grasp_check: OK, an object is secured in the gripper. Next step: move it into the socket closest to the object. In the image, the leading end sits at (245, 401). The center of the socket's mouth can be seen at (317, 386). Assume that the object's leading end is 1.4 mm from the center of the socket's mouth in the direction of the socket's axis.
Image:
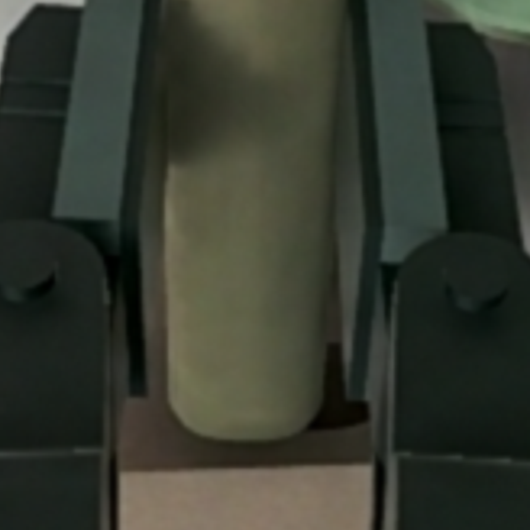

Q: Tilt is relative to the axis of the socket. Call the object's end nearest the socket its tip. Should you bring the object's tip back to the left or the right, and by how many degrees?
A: The right, 7°
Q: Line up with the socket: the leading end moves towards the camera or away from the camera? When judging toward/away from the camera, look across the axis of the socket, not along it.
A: away
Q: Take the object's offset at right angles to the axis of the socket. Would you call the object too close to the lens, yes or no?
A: Yes
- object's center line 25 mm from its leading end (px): (249, 244)
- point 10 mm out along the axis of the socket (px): (310, 328)
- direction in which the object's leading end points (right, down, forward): [-0.10, 0.69, 0.72]
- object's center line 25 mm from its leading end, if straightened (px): (221, 246)
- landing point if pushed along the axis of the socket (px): (247, 409)
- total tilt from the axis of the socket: 7°
